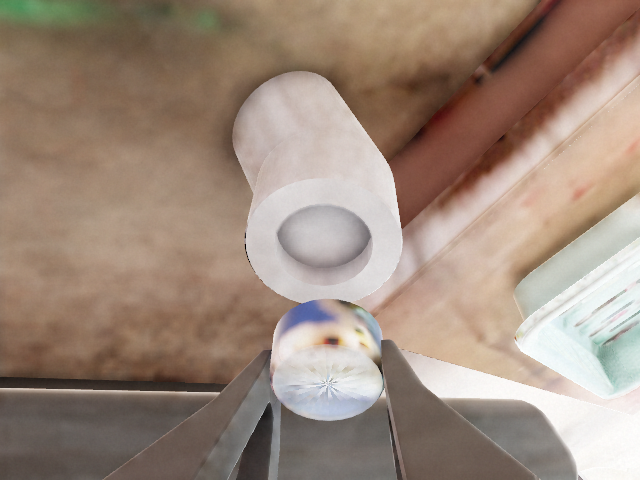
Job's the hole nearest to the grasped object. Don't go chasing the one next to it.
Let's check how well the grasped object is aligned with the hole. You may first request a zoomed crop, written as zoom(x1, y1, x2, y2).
zoom(190, 140, 470, 420)
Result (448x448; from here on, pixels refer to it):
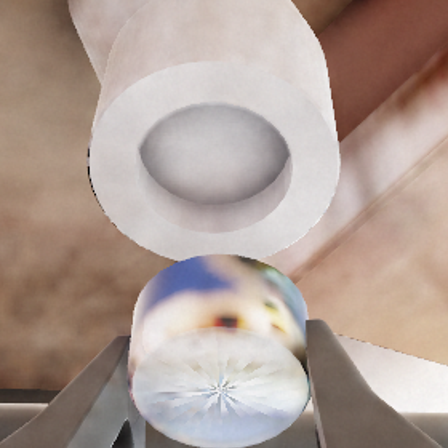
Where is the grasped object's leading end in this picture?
(220, 320)
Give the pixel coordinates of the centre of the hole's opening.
(213, 170)
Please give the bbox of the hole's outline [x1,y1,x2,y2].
[133, 102, 292, 232]
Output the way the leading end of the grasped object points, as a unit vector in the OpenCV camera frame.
[0.02, -0.56, 0.83]
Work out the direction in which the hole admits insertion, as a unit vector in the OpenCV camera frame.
[0.03, -0.56, 0.83]
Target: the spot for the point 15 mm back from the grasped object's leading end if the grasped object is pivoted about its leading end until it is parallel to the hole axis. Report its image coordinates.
(219, 386)
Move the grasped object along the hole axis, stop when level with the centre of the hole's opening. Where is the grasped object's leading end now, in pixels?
(223, 204)
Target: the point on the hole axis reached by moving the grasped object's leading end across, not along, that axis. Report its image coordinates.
(208, 284)
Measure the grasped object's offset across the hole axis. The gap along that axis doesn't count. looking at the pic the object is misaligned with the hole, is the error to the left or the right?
to the right
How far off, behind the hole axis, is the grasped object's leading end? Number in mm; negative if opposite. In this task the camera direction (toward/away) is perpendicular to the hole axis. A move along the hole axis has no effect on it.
8
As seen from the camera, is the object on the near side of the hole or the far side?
far
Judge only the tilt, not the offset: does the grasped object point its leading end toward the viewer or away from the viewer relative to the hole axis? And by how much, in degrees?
0°
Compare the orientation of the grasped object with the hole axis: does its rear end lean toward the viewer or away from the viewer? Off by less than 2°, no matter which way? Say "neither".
neither
